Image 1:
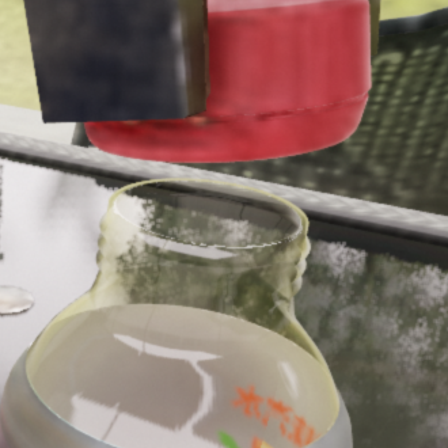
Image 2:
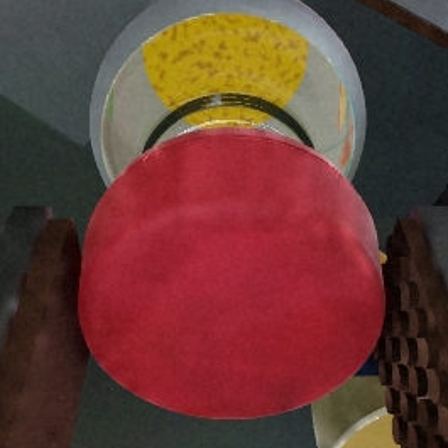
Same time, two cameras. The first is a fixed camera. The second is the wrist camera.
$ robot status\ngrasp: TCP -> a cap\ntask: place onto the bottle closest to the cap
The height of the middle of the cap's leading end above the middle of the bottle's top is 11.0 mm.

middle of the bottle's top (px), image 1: [206, 210]
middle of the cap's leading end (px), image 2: [229, 239]
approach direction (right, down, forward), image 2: [0.01, -0.46, 0.89]
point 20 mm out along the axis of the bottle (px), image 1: [230, 72]
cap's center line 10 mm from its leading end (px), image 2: [230, 286]
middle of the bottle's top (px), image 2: [228, 205]
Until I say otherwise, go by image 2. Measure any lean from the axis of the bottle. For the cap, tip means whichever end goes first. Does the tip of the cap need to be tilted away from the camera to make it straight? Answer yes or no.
yes
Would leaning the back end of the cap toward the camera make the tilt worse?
No
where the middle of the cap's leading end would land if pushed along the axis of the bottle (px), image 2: [229, 207]
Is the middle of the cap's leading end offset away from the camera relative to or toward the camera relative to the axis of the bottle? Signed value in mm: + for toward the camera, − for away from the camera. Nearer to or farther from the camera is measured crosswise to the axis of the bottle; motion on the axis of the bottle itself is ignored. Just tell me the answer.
-0.3
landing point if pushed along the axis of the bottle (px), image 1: [204, 209]
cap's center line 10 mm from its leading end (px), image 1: [220, 63]
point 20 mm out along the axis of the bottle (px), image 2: [230, 270]
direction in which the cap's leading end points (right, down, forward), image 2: [0.01, -0.59, 0.81]
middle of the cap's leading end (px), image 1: [217, 136]
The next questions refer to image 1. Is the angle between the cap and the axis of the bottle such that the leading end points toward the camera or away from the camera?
toward
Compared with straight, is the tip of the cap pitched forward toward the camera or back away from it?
The tip is pitched forward toward the camera.
